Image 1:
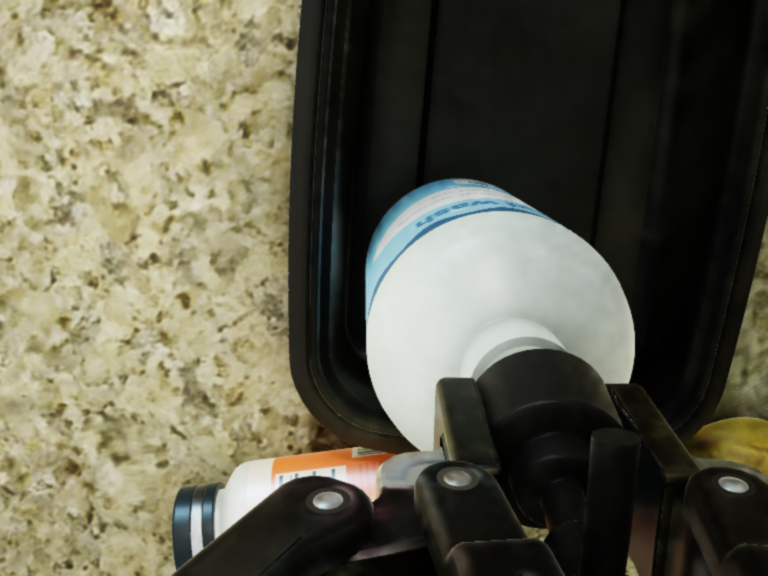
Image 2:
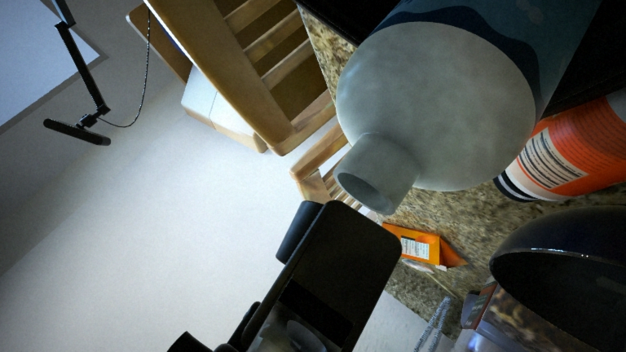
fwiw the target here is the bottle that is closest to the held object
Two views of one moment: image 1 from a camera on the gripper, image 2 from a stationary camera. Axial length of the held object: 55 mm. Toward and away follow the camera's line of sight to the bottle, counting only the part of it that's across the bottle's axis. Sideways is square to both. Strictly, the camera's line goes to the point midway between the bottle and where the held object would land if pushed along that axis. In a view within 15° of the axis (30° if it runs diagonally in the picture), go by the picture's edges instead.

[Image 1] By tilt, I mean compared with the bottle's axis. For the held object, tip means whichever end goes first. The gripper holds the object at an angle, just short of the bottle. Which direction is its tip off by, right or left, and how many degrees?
Right, 8 degrees

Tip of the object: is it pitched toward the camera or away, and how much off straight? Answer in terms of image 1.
Toward, 11°

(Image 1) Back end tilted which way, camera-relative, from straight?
Away from the camera.

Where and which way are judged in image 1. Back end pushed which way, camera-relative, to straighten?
Toward the camera.
